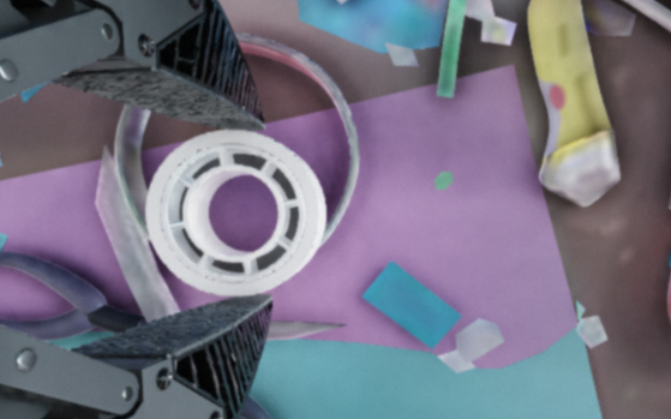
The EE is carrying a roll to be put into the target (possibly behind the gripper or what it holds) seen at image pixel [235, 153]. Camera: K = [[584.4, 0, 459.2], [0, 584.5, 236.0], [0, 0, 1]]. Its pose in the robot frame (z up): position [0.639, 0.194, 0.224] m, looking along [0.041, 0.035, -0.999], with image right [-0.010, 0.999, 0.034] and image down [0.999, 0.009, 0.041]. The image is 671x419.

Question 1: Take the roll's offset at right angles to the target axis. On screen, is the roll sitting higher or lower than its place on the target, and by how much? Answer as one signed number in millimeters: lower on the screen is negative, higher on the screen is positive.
-20.0 mm

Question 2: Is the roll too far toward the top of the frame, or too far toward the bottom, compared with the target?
Too far toward the bottom

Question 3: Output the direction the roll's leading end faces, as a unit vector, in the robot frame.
[0.00, -0.09, -1.00]

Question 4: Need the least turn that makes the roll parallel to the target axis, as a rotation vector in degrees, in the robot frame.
[5, 0, 0]

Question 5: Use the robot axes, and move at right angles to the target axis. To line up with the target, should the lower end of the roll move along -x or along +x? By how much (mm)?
-x, 21.2 mm

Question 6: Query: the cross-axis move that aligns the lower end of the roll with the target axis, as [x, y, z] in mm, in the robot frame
[-21.2, -7.5, 0.0]

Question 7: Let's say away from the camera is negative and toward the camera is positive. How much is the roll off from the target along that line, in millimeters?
+10.3 mm

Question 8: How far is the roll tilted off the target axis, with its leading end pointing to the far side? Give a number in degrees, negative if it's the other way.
5.3

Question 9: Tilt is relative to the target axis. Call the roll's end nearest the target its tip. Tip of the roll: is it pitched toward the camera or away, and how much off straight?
Away, 5.3°
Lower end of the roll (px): (249, 213)
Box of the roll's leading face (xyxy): [169, 137, 326, 288]
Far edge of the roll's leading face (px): (169, 202)
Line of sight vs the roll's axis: 12.4 degrees
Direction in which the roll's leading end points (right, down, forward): [-0.13, -0.04, 0.99]
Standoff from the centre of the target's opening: 8.8 mm
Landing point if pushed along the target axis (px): (257, 213)
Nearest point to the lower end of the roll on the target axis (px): (226, 151)
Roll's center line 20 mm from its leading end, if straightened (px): (228, 213)
